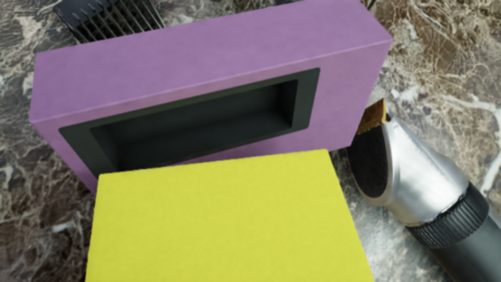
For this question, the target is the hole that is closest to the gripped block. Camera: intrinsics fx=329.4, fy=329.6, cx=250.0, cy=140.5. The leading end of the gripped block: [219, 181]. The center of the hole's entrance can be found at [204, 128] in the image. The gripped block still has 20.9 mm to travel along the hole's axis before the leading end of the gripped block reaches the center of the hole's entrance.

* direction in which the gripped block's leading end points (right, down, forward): [-0.16, -0.79, 0.59]
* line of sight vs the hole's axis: 51 degrees
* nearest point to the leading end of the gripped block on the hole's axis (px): [218, 176]
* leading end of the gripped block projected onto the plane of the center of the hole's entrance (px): [205, 133]
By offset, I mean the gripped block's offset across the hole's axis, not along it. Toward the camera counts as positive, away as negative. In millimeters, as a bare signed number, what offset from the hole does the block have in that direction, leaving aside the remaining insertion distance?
-3
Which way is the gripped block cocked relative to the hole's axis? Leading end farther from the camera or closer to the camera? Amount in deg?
1 degree farther
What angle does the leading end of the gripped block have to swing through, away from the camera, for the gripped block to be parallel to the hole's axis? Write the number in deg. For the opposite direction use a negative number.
-1
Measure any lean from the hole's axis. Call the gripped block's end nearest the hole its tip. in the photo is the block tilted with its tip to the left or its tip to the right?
right
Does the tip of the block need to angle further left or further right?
Further left
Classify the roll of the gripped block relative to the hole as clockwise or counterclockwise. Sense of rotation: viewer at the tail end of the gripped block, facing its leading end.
clockwise
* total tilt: 8 degrees
